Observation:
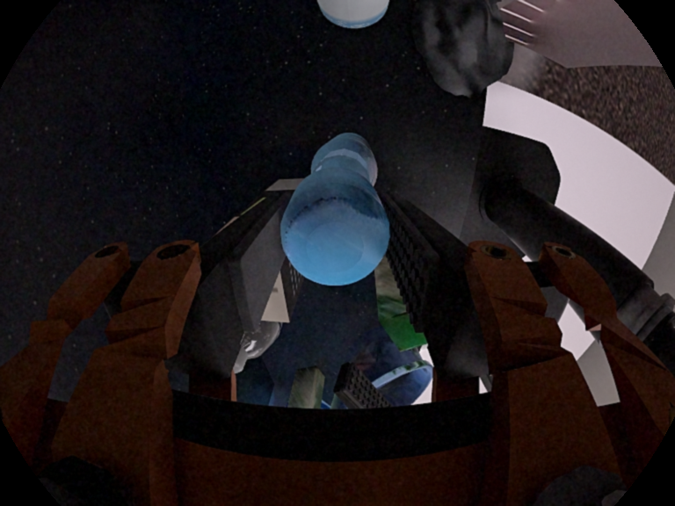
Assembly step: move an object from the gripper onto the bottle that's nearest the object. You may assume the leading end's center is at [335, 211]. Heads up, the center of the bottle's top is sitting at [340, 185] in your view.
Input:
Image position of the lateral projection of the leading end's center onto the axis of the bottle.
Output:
[334, 203]
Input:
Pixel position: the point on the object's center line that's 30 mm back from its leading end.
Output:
[334, 244]
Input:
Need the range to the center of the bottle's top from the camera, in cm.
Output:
13.9 cm
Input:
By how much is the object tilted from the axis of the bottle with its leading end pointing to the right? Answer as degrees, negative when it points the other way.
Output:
-5
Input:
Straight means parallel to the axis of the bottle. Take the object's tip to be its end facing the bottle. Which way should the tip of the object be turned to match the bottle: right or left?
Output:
Right
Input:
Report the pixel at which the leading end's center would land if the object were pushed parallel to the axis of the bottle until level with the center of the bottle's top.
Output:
[340, 191]
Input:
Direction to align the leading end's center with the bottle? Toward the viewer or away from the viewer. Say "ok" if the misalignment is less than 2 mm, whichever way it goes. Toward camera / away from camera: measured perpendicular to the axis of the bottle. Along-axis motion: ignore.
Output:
toward
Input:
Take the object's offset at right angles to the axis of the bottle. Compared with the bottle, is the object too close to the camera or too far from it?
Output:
Too far
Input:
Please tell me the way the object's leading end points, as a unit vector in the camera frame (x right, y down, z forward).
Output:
[0.00, -0.50, 0.86]
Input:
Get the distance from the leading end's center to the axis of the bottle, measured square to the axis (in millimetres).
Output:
4 mm
